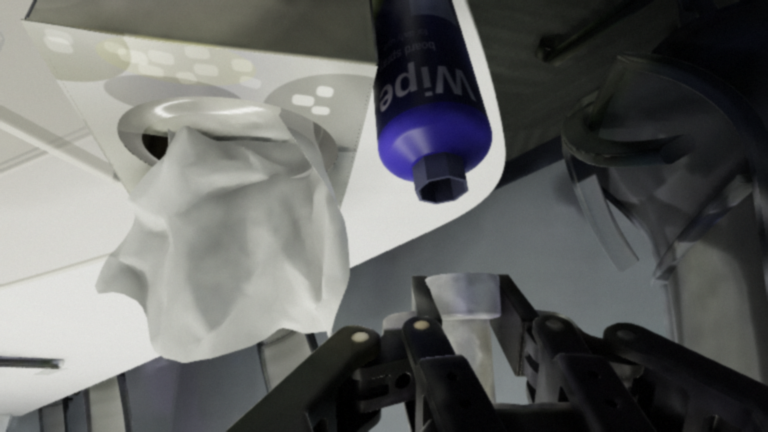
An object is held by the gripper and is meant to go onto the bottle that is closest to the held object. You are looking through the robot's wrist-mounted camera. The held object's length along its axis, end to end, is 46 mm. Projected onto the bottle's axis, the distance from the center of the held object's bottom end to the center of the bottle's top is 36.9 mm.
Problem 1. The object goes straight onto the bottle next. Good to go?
Not yet. Swing the object's back end 5 deg to the right and 10 deg toward the viewer, pivoting on its leading end. Shift the object 1.9 mm to the left and 5.8 mm toward the viewer. Then slide it straight on.
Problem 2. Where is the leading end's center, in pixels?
(461, 277)
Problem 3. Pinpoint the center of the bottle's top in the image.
(442, 190)
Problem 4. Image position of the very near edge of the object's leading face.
(460, 272)
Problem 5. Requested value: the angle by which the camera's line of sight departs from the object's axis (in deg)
82
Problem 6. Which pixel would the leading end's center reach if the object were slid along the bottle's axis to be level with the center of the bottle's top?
(447, 196)
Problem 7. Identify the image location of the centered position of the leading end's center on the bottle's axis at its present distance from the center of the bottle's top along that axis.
(455, 273)
